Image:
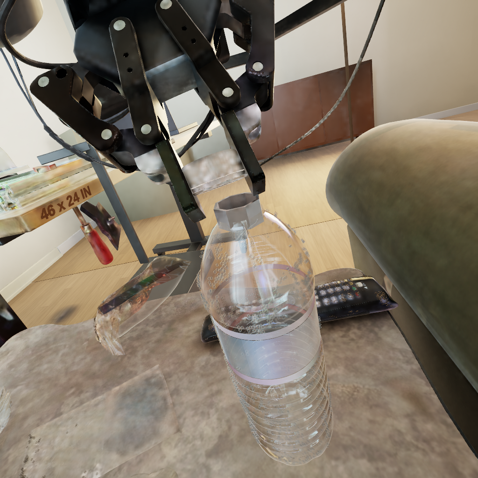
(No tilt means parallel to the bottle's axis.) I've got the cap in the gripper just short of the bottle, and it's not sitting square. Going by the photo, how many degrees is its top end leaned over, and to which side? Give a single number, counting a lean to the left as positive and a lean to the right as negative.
5°
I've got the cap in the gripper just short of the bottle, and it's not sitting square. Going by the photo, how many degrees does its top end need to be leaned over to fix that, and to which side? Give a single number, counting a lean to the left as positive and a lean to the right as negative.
-5°
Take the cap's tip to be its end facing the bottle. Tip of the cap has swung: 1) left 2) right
2
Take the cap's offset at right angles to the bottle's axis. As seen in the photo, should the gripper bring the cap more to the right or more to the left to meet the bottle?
It should bring it more to the right.
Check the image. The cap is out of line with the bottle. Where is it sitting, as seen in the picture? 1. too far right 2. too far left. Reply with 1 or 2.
2
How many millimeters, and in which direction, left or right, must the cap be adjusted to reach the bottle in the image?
6 mm, right
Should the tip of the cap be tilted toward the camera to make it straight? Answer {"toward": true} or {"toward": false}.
{"toward": false}
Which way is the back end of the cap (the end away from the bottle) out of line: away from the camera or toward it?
Away from the camera
